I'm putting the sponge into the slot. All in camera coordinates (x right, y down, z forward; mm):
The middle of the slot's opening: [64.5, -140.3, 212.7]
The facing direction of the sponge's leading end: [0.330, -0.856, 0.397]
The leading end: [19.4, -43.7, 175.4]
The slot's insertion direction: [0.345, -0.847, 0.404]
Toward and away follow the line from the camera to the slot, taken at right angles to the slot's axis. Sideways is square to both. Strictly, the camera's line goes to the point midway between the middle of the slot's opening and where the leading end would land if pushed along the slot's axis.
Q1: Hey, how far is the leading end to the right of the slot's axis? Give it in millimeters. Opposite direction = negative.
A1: -5.6
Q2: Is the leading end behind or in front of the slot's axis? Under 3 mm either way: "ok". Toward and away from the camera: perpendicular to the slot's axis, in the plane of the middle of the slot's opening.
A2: Behind
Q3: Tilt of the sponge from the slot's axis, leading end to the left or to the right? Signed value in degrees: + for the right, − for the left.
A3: -0.9
